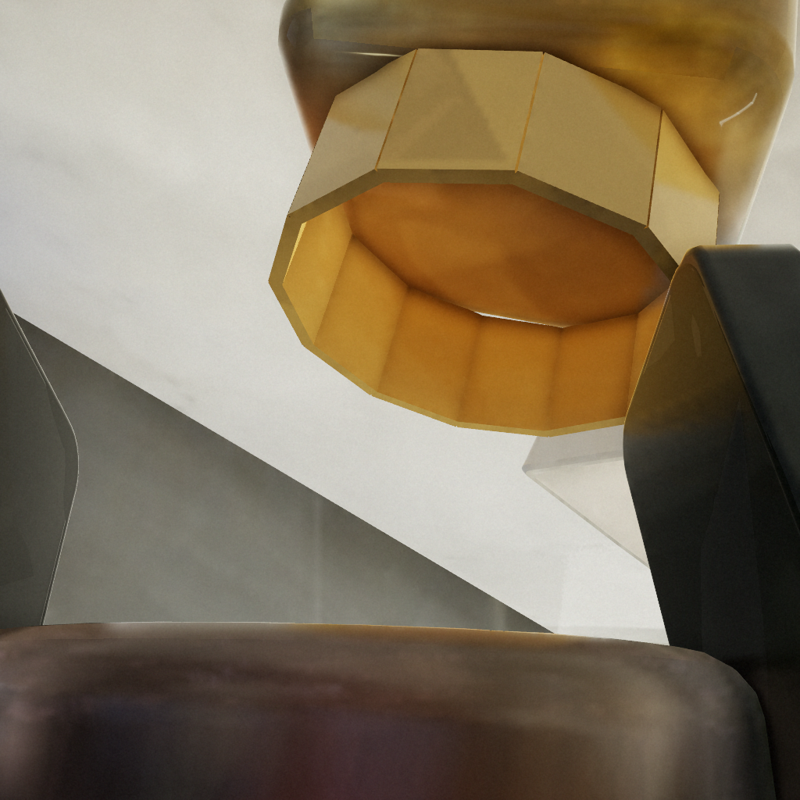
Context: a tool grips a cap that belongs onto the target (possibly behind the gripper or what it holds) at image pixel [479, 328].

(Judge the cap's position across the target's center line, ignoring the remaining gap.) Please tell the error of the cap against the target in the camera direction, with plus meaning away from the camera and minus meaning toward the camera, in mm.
-8.8 mm
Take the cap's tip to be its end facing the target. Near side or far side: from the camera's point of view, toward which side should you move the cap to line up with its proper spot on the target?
Far side
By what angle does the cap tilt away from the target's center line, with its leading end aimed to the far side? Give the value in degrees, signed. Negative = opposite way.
-7
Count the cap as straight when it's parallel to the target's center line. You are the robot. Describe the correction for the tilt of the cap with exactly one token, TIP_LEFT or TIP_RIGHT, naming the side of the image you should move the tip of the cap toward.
TIP_RIGHT
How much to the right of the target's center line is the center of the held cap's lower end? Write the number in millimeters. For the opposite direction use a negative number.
-3.7
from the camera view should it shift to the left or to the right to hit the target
to the right
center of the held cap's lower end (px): [346, 651]
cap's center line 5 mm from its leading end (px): [342, 740]
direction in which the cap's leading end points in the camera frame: [0.02, -0.93, 0.36]
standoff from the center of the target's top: 31.5 mm
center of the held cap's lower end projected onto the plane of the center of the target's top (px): [451, 257]
